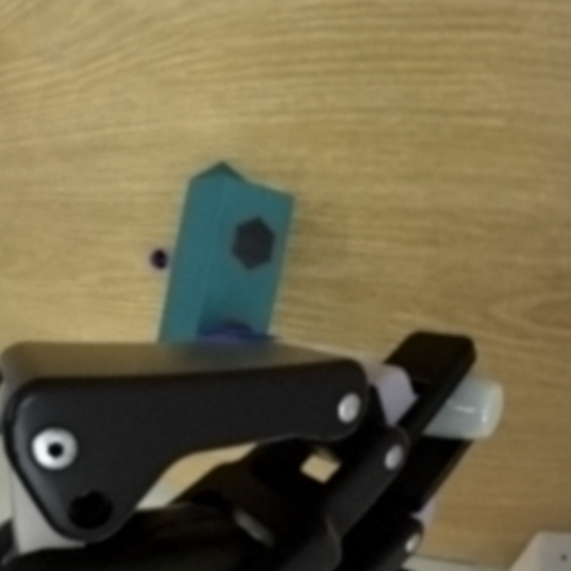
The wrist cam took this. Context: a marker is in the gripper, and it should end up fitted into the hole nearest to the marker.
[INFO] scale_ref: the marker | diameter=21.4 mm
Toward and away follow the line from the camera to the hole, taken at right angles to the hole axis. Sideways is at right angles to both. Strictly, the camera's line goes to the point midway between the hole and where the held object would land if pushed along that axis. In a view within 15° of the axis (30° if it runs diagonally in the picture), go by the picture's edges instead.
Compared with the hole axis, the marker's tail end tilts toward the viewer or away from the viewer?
away
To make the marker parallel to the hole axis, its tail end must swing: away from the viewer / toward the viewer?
toward
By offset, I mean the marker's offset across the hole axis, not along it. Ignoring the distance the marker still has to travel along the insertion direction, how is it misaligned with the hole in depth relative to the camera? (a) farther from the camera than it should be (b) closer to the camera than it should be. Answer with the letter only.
b
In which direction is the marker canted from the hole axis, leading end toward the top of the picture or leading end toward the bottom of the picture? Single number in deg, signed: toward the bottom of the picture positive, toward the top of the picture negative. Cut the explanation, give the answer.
9
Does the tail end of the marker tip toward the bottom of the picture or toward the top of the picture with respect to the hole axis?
up
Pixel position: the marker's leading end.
(207, 346)
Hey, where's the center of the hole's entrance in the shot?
(232, 347)
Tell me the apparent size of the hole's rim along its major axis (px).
54 px
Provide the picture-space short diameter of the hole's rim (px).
44 px
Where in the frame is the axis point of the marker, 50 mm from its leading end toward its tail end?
(283, 366)
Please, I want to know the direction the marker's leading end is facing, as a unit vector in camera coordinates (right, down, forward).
[-0.54, 0.04, 0.84]
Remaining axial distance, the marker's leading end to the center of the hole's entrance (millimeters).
1.7 mm
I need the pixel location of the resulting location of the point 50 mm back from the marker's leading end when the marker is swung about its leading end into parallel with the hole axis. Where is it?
(270, 384)
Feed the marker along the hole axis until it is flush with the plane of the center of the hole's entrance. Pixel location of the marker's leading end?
(205, 345)
